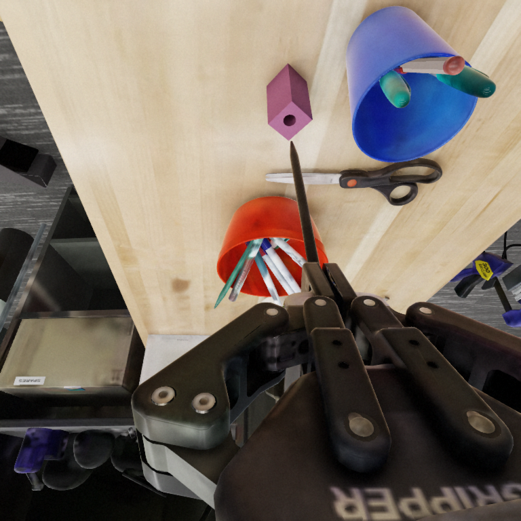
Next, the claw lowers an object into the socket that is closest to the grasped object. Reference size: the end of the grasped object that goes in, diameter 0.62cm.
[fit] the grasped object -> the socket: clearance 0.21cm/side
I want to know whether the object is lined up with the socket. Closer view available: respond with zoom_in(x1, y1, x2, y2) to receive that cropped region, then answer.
zoom_in(230, 80, 330, 180)
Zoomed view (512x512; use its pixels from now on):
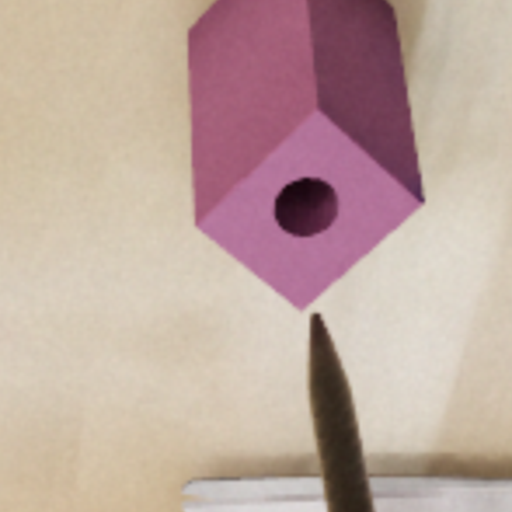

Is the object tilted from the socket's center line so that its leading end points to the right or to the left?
Left

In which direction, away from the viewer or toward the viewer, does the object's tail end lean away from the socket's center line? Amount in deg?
7.2 degrees toward

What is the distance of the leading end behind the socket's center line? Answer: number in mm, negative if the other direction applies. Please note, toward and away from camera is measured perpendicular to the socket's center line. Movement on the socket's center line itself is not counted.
-3.0

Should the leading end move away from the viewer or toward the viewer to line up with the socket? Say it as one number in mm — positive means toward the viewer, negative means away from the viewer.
-3.0
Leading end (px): (315,316)
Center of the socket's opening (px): (306,207)
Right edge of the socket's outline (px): (339,203)
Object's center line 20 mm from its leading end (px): (329,390)
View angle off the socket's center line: 34.3 degrees
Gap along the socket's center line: 31.0 mm
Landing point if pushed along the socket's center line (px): (303,191)
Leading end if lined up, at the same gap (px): (318,333)
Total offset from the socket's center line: 3.0 mm
